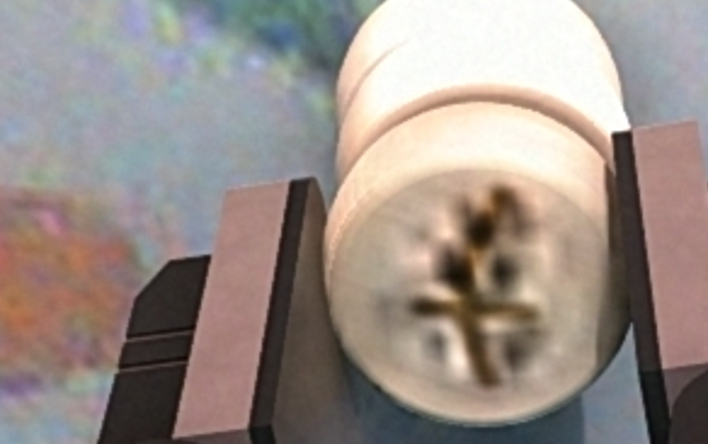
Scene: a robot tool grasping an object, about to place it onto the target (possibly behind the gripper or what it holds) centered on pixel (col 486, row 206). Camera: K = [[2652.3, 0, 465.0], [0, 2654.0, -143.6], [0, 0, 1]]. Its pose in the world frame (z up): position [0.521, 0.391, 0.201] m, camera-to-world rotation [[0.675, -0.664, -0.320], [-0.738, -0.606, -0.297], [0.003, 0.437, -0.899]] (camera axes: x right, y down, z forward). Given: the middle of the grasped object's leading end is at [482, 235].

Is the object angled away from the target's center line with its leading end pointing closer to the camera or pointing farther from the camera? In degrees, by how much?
Farther, 7°
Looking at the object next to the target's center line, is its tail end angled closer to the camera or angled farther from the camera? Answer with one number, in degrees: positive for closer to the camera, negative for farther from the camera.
7
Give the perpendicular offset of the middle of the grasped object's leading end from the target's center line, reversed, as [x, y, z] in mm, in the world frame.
[0.4, -0.1, 0.0]
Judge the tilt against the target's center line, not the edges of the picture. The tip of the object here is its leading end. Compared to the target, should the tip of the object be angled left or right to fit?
Left.
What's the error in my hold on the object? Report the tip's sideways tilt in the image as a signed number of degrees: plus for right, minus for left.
2°
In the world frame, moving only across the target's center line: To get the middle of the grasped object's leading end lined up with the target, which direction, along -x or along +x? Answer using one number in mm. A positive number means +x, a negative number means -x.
0.4
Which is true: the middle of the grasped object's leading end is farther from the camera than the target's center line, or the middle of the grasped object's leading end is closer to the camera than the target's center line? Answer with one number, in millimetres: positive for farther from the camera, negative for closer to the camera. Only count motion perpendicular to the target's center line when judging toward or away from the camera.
0.2
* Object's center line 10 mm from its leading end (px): [479, 294]
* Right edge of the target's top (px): [634, 203]
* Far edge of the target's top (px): [488, 328]
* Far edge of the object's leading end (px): [484, 369]
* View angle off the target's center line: 33°
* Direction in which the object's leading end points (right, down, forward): [0.03, -0.32, 0.95]
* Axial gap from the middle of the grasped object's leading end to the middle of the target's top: 3.8 mm
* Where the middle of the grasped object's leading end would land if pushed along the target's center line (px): [482, 208]
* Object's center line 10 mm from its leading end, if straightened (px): [483, 309]
